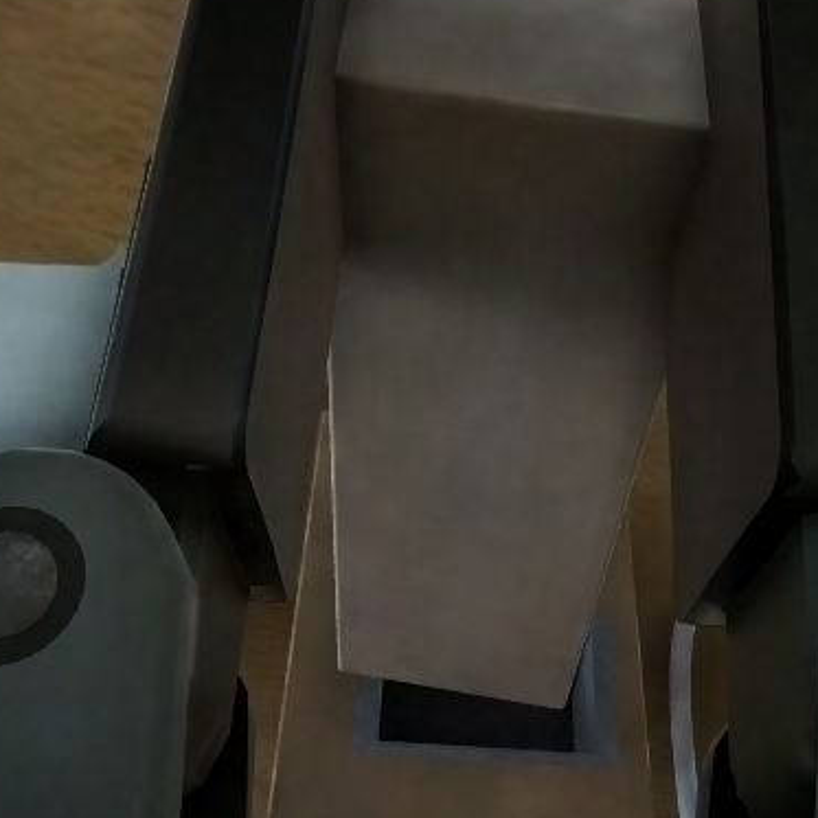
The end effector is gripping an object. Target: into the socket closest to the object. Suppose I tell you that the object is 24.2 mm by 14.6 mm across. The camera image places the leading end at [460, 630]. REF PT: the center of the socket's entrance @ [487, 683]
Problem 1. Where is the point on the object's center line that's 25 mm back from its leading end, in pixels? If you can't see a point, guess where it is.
[477, 500]
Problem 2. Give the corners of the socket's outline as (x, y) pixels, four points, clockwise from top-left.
[384, 617], [591, 630], [598, 754], [374, 740]
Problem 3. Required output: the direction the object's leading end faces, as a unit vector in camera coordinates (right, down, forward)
[-0.04, 0.64, 0.77]
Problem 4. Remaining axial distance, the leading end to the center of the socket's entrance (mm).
14.7 mm
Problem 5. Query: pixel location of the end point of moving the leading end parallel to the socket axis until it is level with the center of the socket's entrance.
[452, 694]
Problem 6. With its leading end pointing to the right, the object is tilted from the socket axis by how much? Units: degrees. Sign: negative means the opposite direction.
0
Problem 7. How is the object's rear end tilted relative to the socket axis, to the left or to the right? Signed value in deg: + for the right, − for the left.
0
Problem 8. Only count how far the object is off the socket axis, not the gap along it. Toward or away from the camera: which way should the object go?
Away from the camera
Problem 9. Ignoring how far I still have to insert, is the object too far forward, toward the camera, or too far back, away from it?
It's too far forward.
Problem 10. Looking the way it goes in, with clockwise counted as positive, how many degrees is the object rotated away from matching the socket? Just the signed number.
+7
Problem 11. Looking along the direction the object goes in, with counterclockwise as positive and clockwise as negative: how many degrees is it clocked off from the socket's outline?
-7°
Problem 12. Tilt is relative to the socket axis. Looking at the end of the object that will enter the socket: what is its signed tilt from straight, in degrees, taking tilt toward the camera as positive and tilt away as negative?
-2°
